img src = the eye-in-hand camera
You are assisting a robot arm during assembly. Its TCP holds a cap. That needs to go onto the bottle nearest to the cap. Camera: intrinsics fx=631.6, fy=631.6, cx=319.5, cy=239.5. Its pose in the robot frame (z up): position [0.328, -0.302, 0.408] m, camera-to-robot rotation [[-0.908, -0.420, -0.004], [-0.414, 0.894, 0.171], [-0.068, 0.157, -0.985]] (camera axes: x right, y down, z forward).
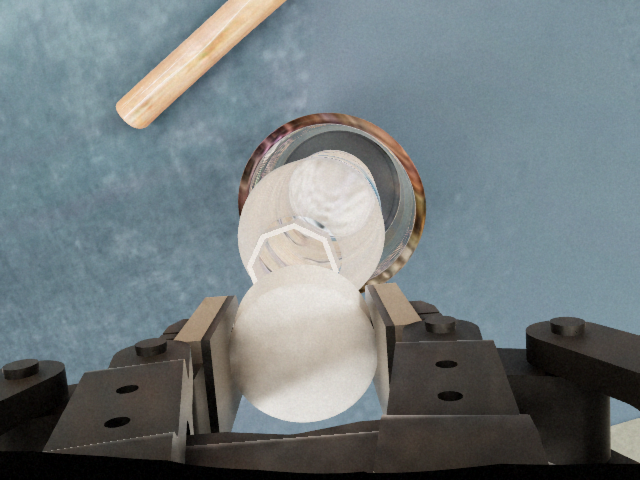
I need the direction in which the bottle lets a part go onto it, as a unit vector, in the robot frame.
[0.00, 0.00, -1.00]

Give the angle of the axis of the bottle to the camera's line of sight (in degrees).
13°

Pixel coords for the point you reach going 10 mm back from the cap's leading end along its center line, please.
[303, 348]

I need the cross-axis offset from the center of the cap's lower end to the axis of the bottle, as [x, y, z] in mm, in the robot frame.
[8.4, -3.7, 0.0]

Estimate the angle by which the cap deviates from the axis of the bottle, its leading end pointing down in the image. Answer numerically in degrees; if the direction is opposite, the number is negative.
-5

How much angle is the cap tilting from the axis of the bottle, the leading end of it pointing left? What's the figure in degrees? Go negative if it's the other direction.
5

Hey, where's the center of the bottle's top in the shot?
[292, 269]

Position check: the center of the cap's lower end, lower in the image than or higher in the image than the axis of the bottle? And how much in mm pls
lower, 7 mm

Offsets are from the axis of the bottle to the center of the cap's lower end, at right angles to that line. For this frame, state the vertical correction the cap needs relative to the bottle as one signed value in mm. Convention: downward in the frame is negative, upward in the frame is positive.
+7 mm

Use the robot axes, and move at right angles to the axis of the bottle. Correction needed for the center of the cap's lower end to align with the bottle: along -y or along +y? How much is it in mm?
-y, 4 mm

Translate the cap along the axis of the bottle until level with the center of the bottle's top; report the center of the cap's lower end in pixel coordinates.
[314, 294]

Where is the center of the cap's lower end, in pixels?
[303, 330]

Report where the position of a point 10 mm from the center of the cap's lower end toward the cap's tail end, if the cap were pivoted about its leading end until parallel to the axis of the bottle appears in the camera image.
[298, 344]

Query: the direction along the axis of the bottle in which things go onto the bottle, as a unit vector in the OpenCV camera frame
[0.07, -0.16, 0.99]

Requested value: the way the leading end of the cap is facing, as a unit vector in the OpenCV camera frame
[-0.02, -0.25, 0.97]

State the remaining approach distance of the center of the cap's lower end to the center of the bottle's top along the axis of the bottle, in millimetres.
Unclear when looking along the axis: roughly 28 to 46 mm. A side view would settle it.

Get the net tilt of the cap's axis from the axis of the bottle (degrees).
8°
